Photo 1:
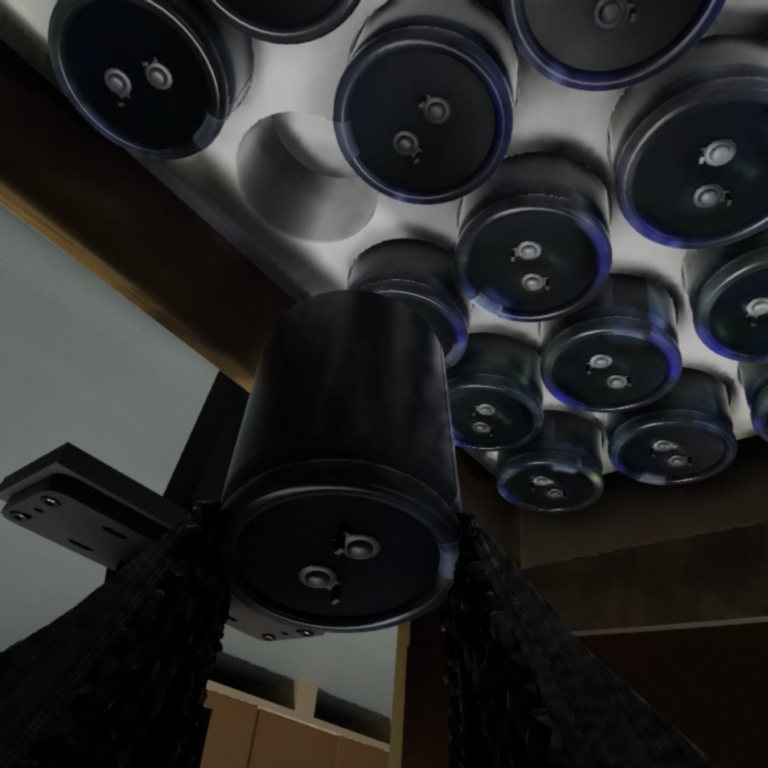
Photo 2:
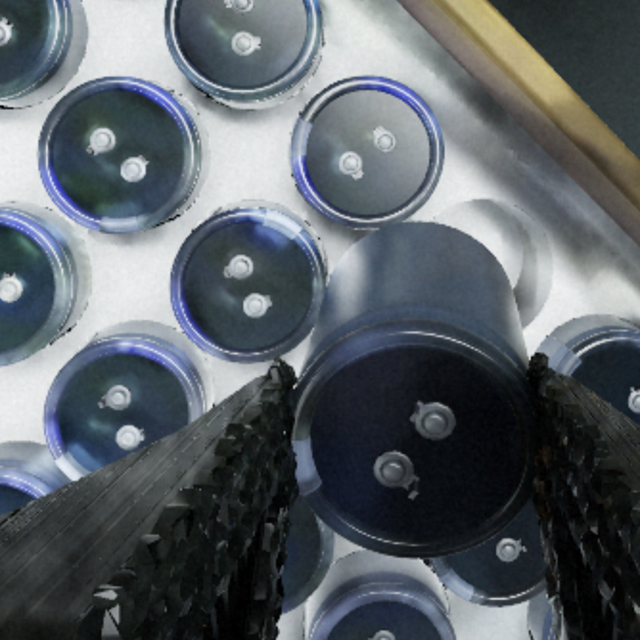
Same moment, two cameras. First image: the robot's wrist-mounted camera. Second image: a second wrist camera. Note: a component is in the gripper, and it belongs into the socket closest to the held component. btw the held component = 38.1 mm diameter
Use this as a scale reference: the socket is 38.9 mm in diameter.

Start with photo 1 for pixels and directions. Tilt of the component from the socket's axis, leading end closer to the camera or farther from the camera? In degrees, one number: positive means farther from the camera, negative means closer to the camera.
15

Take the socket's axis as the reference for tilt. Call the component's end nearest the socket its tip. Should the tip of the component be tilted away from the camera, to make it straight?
No

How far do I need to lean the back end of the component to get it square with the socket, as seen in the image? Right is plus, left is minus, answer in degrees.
-5°

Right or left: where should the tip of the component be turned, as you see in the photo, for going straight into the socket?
right
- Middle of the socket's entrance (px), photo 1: (306, 183)
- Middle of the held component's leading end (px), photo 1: (353, 366)
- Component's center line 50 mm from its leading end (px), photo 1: (338, 567)
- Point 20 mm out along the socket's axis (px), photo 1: (286, 227)
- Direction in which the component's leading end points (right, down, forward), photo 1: [0.01, -0.62, 0.78]
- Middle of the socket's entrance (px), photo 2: (482, 271)
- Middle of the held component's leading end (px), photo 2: (418, 310)
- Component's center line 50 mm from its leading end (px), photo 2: (413, 449)
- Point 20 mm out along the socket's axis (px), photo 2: (499, 282)
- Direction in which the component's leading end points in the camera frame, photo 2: [0.06, -0.24, 0.97]
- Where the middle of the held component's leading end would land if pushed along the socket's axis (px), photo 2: (389, 269)
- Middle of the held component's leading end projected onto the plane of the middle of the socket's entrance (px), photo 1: (397, 201)

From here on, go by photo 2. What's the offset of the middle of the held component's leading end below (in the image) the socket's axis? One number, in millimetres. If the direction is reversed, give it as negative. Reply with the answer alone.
-1
